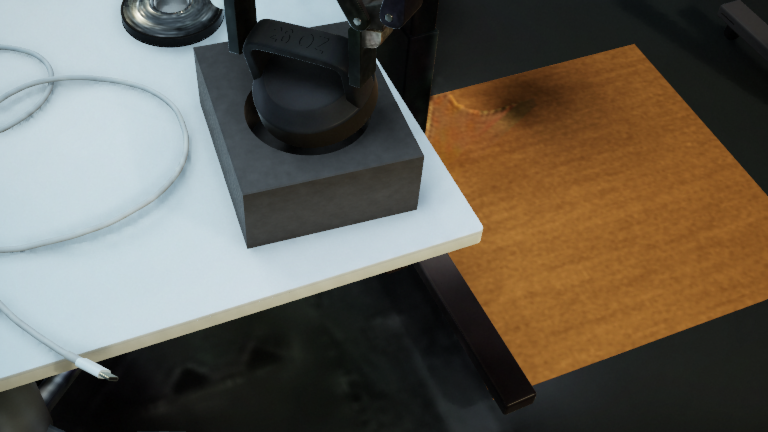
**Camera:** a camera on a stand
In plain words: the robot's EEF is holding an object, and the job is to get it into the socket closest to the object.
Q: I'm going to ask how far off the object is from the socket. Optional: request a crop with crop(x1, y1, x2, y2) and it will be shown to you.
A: crop(160, 0, 450, 290)
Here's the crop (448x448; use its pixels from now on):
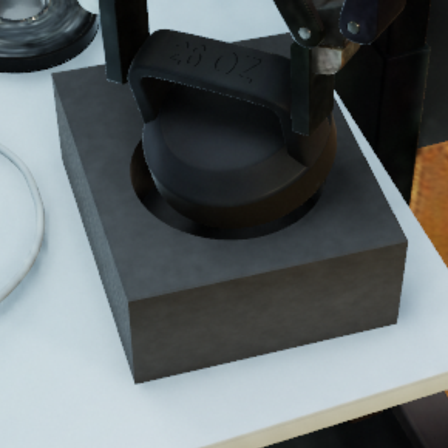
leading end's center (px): x=244, y=149
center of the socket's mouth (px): x=228, y=168
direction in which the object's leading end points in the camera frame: [0.14, 0.49, 0.86]
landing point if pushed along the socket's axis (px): x=243, y=168
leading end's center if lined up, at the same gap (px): x=228, y=150
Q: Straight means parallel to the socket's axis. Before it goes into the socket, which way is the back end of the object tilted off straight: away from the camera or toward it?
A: The back end is tilted 10.1° toward the camera.
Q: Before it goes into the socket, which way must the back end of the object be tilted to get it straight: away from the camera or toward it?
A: The back end must be tilted 10.1° away from the camera.
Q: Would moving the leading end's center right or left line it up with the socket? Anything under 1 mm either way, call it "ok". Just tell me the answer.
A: left
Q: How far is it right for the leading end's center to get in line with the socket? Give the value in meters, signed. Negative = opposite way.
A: -0.0060
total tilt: 15.7°
